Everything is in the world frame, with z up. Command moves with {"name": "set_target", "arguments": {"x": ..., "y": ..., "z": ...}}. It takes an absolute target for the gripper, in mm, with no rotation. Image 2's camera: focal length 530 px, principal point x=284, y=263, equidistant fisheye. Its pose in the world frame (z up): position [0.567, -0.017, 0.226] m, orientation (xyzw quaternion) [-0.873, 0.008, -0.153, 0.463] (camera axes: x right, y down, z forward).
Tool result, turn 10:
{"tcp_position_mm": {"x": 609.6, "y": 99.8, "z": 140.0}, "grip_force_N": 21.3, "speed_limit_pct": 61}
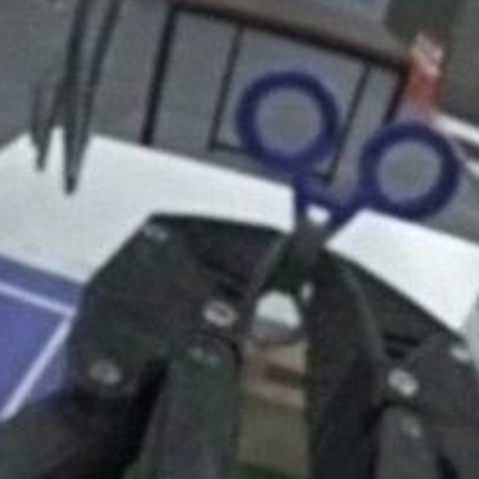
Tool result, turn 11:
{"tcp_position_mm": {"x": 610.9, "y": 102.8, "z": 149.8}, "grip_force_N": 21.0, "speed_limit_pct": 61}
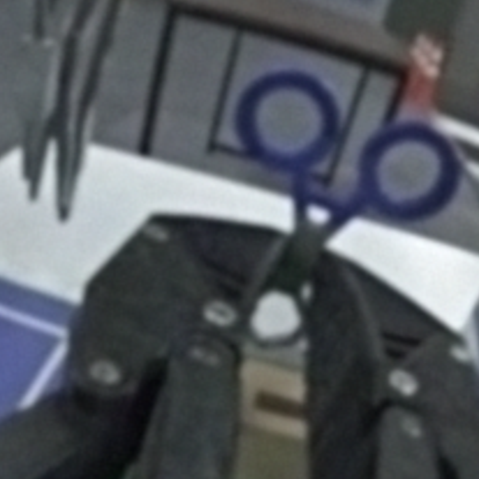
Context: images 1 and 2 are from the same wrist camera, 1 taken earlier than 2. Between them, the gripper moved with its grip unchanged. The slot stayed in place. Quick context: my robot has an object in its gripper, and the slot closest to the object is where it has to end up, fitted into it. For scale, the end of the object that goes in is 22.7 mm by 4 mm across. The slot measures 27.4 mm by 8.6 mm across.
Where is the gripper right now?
{"x": 610.9, "y": 102.8, "z": 149.8}
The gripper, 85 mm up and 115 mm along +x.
{"name": "set_target", "arguments": {"x": 725.9, "y": 102.8, "z": 234.8}}
